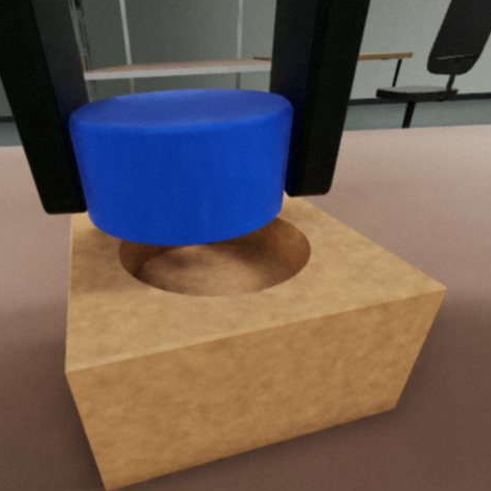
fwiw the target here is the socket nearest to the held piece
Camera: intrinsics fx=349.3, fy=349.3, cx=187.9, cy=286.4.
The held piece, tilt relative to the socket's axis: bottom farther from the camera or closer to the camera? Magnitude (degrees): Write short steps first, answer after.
Bottom at (184, 198)
10 mm back along its center line: (181, 146)
If it were straight, that would be at (181, 145)
The difference has a component of 0.5 px closer to the camera
At about 1.21 px/mm, that's 0.5 / 1.21 = 0.4 mm
Its top leans asin(0.4 / 10) = 2° that way, so its bottom points farther from the camera
Answer: 2° farther
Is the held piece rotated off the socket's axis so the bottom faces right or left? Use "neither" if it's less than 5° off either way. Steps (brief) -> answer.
Bottom at (184, 198)
10 mm back along its center line: (181, 146)
If it were straight, that would be at (181, 145)
The difference has a component of 0.1 px left
At about 5.45 px/mm, that's 0.1 / 5.45 = 0.0 mm
Its top leans asin(0.0 / 10) = 0° that way
Answer: neither
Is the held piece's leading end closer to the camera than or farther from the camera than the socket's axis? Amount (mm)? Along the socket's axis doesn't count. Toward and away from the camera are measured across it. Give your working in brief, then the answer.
Bottom at (184, 198), socket at (212, 242)
Gap along the axis ≈ 8.6 mm
Pushed straight in, it lands at (186, 237)
Its miss has a component of 5.3 px farther from the camera
Scale that way ≈ 2.12 px/mm
Offset = 5.3 / 2.12 = 2.5 mm
Answer: 2.5 mm farther
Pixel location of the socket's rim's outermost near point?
(218, 296)
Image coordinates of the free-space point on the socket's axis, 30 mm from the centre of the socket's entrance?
(211, 72)
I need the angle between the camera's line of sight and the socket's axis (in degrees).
63
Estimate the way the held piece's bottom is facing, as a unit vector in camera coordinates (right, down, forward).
[0.05, 0.81, 0.59]
